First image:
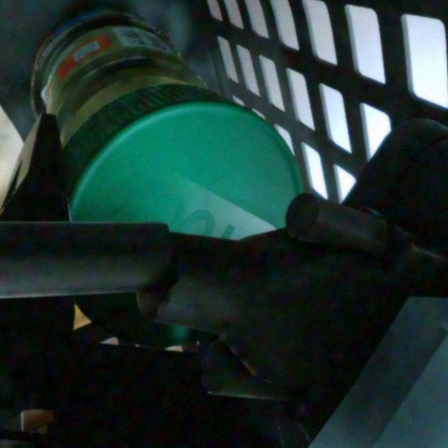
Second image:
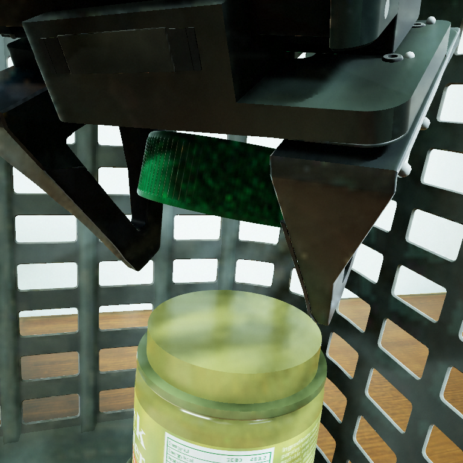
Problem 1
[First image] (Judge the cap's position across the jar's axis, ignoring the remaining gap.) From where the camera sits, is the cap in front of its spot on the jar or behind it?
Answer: in front
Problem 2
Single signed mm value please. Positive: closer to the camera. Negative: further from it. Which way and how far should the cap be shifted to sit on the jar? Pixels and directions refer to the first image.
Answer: -5
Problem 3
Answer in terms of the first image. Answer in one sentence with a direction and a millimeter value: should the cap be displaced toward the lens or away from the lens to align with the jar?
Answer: It should be displaced 5 mm away from the lens.
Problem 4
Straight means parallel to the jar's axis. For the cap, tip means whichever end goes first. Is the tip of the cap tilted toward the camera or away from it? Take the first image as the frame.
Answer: away
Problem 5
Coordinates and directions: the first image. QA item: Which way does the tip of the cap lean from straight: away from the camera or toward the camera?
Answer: The tip leans 6° away from the camera.
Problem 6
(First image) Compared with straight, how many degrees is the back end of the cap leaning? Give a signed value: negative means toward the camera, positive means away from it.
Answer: -6°
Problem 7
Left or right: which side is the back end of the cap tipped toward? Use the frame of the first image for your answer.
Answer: Right
